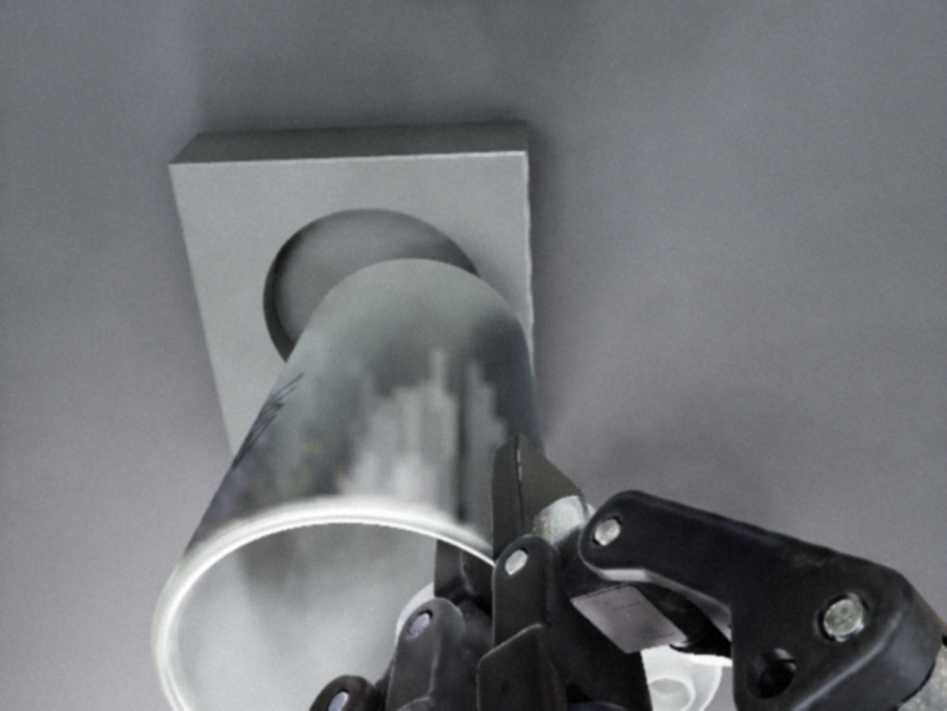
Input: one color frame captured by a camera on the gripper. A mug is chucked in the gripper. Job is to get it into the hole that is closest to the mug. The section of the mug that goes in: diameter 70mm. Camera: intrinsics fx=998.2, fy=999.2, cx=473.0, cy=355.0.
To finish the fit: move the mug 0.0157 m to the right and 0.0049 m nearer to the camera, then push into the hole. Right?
Not yet. That move goes the wrong way. Move the mug 0.0157 m to the left and 0.0049 m nearer to the camera. Then push it straight in.
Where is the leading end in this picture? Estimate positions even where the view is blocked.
(417, 357)
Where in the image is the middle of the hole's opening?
(375, 314)
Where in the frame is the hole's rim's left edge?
(264, 285)
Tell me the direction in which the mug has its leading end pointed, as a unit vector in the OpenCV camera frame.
[0.04, -0.50, 0.86]
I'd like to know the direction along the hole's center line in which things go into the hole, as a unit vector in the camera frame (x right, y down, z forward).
[0.06, -0.50, 0.86]
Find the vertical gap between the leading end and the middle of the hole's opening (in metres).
0.0106
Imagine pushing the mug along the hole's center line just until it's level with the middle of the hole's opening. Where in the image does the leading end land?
(420, 340)
